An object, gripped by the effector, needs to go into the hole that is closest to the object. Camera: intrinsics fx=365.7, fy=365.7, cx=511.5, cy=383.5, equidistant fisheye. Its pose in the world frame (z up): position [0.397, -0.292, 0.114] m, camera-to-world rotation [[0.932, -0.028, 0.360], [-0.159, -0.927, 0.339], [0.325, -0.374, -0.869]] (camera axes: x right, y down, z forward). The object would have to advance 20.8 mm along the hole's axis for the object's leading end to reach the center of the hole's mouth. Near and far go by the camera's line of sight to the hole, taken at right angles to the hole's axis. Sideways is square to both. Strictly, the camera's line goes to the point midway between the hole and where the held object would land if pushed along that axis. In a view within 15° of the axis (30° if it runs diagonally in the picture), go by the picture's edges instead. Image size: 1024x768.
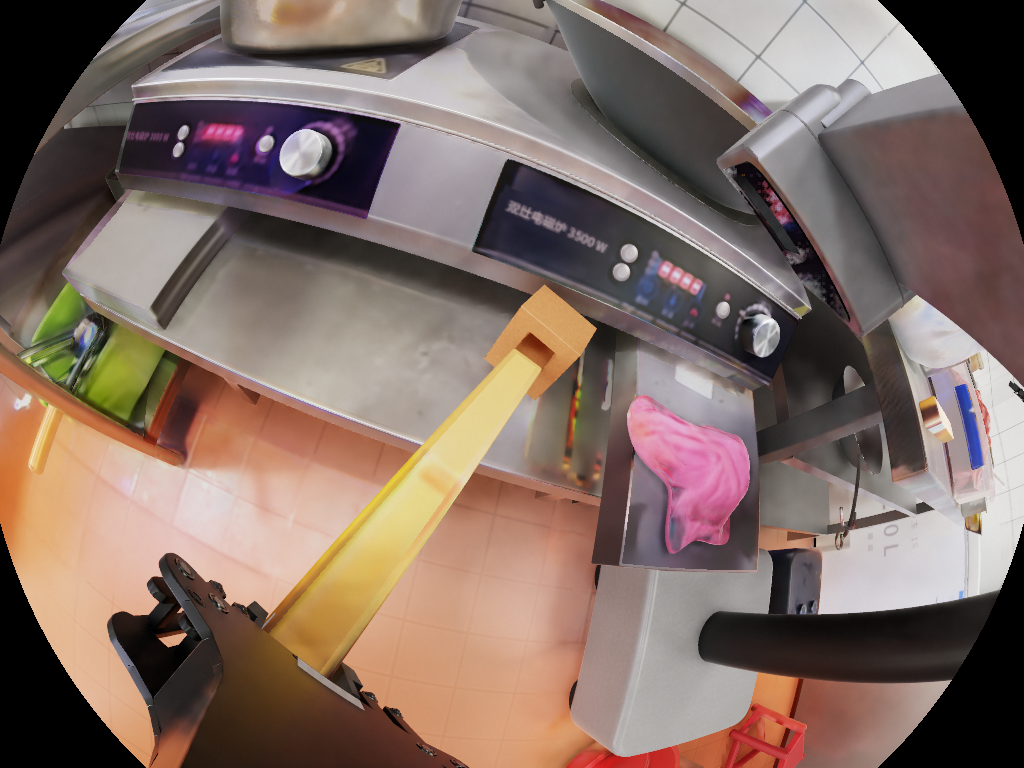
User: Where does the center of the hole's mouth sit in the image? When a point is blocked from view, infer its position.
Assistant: [534, 352]

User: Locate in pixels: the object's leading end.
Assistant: [521, 367]

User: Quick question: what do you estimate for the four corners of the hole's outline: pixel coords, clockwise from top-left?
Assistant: [528, 330], [557, 354], [540, 373], [513, 350]

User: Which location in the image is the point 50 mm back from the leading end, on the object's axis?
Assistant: [489, 408]

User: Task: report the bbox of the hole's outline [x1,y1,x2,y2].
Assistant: [513, 330, 557, 373]

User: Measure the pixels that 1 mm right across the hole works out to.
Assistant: 1.3

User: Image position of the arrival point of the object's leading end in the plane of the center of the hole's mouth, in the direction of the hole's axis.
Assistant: [533, 353]

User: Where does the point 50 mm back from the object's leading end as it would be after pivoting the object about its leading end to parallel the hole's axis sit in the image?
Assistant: [486, 410]

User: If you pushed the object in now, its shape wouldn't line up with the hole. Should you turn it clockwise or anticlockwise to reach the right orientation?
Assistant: Turn it clockwise.

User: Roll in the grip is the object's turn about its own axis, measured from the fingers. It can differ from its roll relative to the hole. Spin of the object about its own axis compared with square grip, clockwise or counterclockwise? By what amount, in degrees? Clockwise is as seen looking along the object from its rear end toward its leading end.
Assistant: Counterclockwise, 13°

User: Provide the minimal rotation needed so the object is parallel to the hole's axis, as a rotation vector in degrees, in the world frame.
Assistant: [3, -3, 0]

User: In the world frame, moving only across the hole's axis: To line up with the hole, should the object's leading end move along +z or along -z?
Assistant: +z

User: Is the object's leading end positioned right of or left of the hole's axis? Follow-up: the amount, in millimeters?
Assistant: Left, 0.6 mm

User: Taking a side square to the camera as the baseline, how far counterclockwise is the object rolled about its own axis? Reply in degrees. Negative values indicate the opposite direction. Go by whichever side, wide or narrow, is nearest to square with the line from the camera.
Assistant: +3

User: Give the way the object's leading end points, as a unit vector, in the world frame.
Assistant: [0.66, 0.67, -0.33]

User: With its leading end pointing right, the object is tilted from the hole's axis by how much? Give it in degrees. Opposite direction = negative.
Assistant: 0

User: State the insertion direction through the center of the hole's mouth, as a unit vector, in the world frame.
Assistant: [0.68, 0.69, -0.25]

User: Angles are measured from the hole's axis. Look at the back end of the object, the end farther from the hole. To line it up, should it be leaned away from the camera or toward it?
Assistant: Away

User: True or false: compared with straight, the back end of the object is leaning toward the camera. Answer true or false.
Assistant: true

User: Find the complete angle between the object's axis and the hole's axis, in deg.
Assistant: 4°
